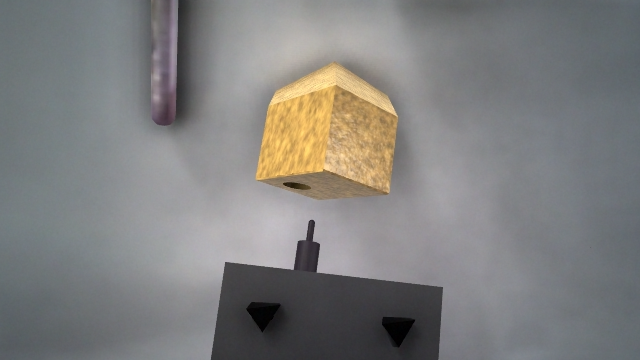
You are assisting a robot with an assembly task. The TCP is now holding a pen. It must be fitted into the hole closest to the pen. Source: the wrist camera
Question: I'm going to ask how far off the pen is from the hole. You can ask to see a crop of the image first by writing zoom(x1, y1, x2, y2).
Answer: zoom(250, 130, 390, 270)
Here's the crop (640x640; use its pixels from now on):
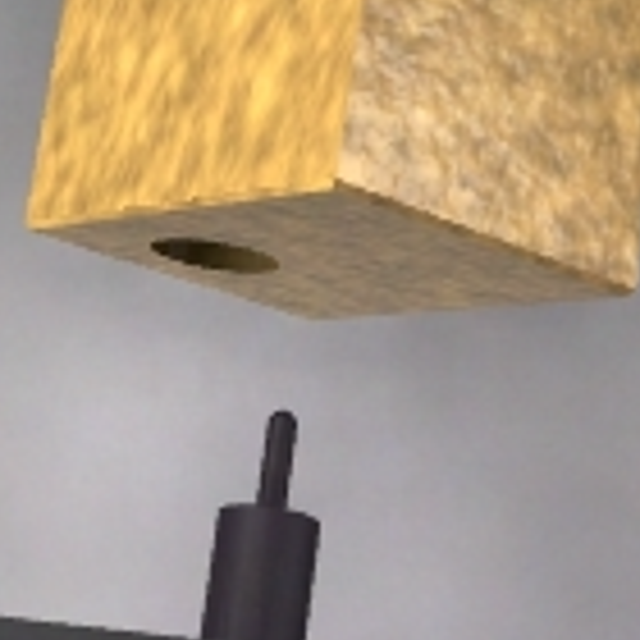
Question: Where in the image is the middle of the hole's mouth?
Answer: [215, 256]
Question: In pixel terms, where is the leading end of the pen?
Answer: [284, 410]
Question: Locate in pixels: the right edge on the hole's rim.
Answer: [280, 266]
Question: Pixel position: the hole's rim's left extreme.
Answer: [150, 246]
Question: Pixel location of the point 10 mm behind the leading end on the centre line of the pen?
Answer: [266, 541]
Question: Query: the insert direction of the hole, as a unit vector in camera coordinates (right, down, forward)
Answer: [0.14, -0.96, 0.23]
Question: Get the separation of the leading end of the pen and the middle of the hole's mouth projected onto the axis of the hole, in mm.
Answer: 10.7
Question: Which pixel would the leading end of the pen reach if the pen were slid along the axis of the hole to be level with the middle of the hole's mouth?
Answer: [305, 271]
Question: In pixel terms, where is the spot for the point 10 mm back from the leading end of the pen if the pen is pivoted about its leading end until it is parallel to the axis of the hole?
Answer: [264, 543]
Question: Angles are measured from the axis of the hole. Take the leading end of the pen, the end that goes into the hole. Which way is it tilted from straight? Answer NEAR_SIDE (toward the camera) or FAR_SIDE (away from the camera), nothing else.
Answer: FAR_SIDE
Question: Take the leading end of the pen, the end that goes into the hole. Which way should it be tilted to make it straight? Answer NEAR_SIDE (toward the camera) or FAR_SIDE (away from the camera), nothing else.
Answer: NEAR_SIDE
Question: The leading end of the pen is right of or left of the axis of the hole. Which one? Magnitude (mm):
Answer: 6.9 mm right
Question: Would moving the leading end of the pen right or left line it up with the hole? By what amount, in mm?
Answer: 6.9 mm left
